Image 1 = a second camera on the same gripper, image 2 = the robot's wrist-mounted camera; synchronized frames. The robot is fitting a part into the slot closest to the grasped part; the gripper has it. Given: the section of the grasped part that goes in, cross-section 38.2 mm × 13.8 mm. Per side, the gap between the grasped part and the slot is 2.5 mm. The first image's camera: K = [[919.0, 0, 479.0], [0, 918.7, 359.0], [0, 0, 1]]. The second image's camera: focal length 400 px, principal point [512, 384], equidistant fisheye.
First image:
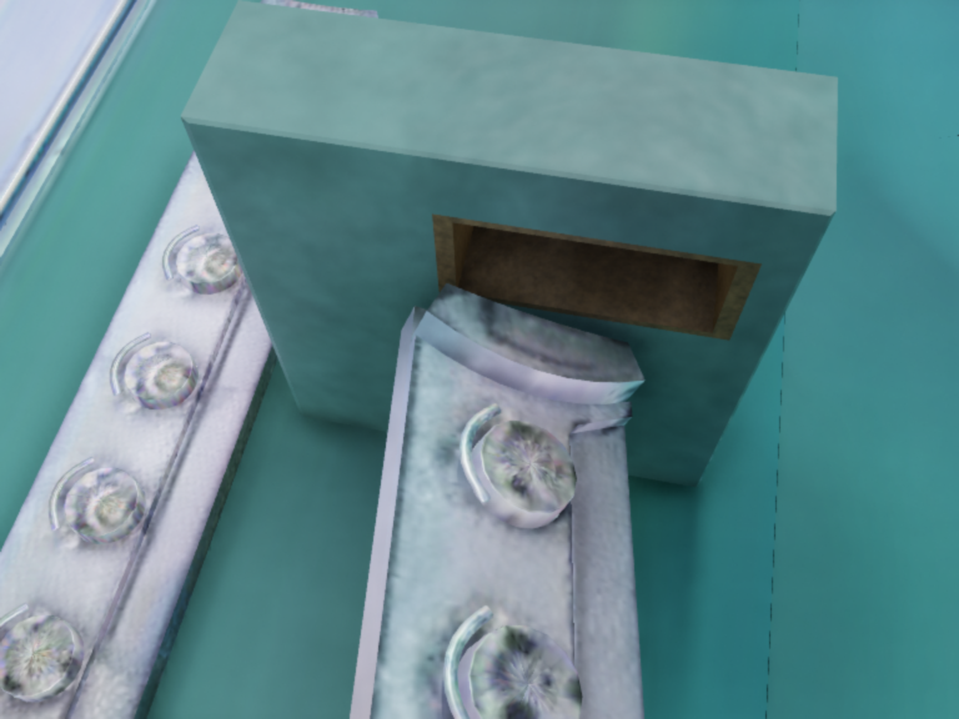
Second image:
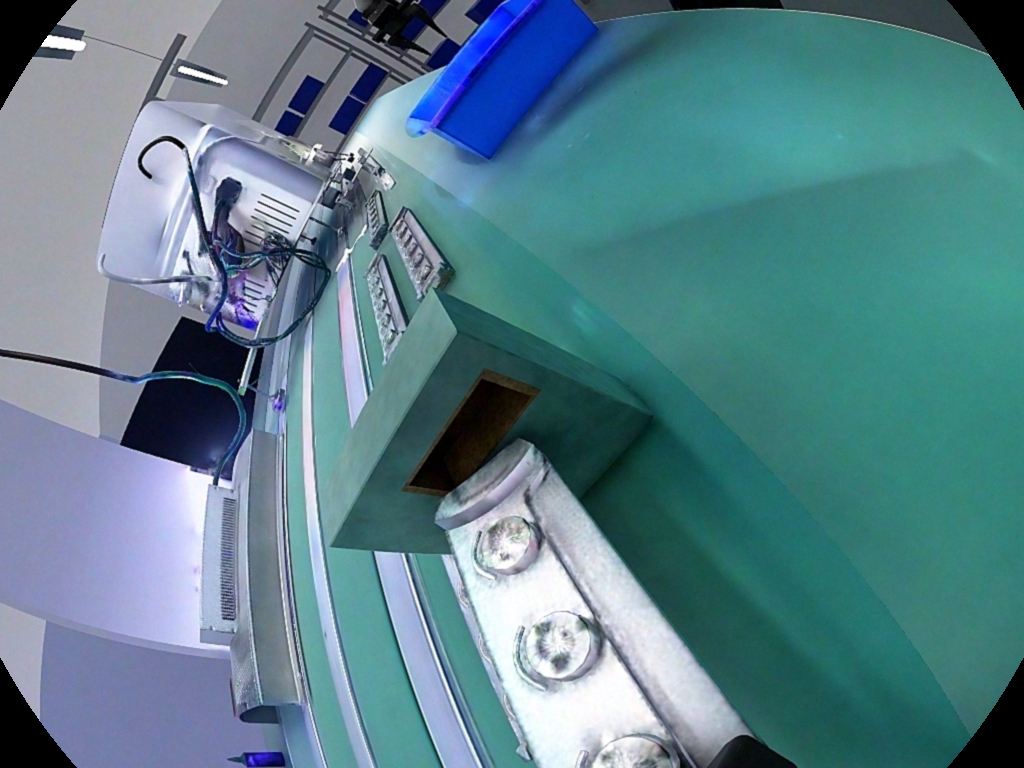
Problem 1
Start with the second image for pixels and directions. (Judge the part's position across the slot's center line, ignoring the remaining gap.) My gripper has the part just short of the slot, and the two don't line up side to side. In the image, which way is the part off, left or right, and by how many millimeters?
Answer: Right, 1 mm
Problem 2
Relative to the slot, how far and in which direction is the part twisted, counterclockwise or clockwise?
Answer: It's twisted 22.7° clockwise.
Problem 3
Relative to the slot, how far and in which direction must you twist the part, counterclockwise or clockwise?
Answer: Twist it 22.7° counterclockwise.
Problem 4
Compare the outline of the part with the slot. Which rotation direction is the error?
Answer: Clockwise
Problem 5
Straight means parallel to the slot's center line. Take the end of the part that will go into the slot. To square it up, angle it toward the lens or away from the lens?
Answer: Toward the lens
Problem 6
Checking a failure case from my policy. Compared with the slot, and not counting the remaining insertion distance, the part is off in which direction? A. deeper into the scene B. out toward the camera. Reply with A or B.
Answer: A
